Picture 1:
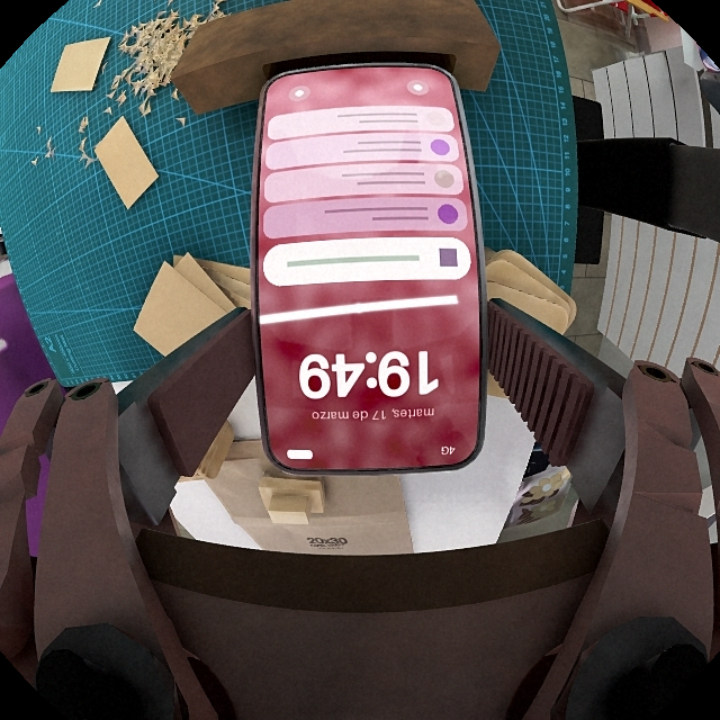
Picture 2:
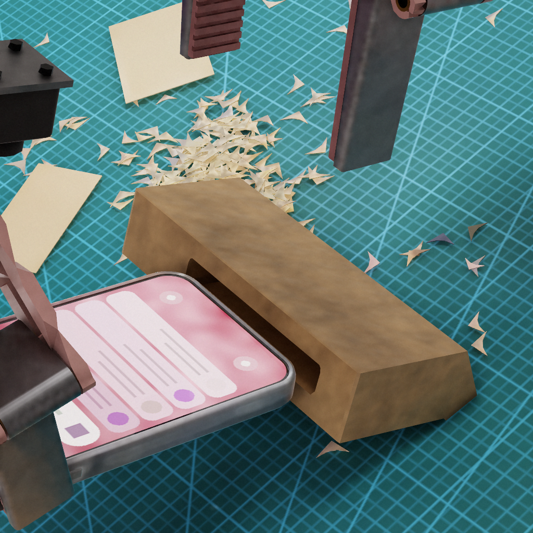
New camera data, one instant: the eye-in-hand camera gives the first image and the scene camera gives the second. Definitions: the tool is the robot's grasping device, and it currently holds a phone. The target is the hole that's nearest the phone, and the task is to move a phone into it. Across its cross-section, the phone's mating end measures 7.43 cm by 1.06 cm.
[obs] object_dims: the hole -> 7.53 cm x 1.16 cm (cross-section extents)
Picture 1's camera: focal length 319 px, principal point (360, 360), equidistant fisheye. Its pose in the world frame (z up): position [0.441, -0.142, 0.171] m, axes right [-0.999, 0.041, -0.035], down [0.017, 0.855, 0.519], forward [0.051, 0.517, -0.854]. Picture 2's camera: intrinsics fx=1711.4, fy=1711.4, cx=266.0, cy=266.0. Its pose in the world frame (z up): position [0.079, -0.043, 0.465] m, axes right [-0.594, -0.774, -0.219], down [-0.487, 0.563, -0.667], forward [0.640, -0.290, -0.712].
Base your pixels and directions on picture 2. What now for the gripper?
Tilt the phone's rear end 7° up in the image and 4° towards the camera, pivoting on its leading end. Shift the phone 1.5 mm up in the image and 1.6 mm towards the camera. Then guide it straight in.
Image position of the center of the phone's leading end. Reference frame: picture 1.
(358, 70)
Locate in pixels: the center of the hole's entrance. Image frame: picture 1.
(358, 62)
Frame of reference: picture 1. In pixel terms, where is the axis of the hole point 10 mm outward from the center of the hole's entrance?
(359, 76)
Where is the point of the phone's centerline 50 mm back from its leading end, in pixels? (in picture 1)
(363, 172)
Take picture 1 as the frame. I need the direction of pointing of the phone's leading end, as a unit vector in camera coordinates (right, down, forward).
[-0.04, -0.99, -0.12]
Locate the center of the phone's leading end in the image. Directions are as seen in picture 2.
(241, 329)
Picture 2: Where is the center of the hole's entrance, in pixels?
(249, 324)
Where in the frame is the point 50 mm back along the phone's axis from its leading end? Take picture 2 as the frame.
(117, 370)
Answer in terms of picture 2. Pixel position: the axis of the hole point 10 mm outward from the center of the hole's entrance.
(226, 328)
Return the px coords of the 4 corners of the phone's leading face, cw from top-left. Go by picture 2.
(190, 271), (299, 365), (295, 391), (187, 296)
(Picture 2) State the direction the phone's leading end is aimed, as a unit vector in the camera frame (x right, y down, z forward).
[0.79, -0.24, 0.57]
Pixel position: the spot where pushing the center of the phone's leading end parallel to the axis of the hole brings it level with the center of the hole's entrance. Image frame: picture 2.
(247, 328)
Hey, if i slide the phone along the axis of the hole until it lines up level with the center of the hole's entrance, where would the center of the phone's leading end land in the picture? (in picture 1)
(358, 66)
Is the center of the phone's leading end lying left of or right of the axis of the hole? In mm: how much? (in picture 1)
Left, 0.3 mm
